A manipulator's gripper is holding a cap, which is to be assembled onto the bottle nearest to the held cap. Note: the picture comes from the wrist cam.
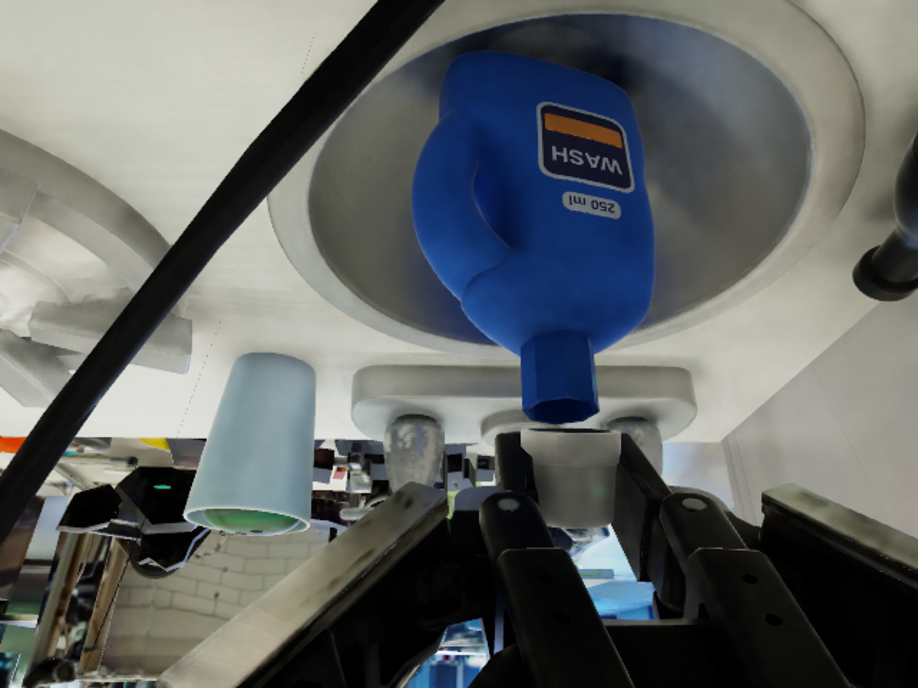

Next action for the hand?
Swing the cap's tail end 4° right and 23° toward the camera, pivoting on its leading end. Shift the cap 2 mm left. Then guide it straight on.
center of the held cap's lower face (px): (570,430)
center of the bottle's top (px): (560,411)
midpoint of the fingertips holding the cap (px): (561,464)
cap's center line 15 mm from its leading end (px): (570,489)
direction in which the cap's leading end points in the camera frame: [0.01, -1.00, 0.08]
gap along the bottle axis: 5 mm
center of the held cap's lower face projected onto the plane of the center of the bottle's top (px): (568,411)
